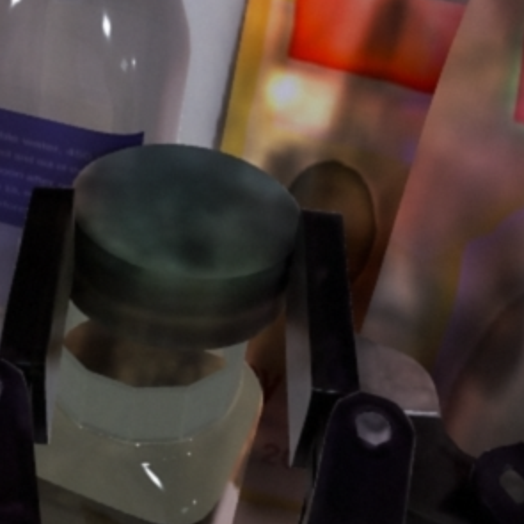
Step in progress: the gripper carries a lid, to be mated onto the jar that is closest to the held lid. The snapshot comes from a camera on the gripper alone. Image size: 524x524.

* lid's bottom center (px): x=174, y=271
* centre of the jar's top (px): x=147, y=321
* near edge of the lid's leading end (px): x=164, y=349
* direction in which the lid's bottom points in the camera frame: [-0.13, 0.88, 0.45]
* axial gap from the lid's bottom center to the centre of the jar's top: 10.2 mm
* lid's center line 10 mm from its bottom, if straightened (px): x=180, y=228
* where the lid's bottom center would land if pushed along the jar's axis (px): x=168, y=312

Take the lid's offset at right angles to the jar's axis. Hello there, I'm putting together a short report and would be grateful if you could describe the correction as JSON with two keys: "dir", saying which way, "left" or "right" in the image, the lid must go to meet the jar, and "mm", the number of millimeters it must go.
{"dir": "left", "mm": 3.8}

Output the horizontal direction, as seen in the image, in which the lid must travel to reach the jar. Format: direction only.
left

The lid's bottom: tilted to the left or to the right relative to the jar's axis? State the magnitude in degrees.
1° left

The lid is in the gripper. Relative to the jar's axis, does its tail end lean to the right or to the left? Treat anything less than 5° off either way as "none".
none

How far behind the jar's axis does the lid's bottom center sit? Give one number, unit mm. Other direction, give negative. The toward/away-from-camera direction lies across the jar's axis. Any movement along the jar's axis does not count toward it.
+3.3

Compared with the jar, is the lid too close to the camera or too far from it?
Too far
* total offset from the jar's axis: 5.1 mm
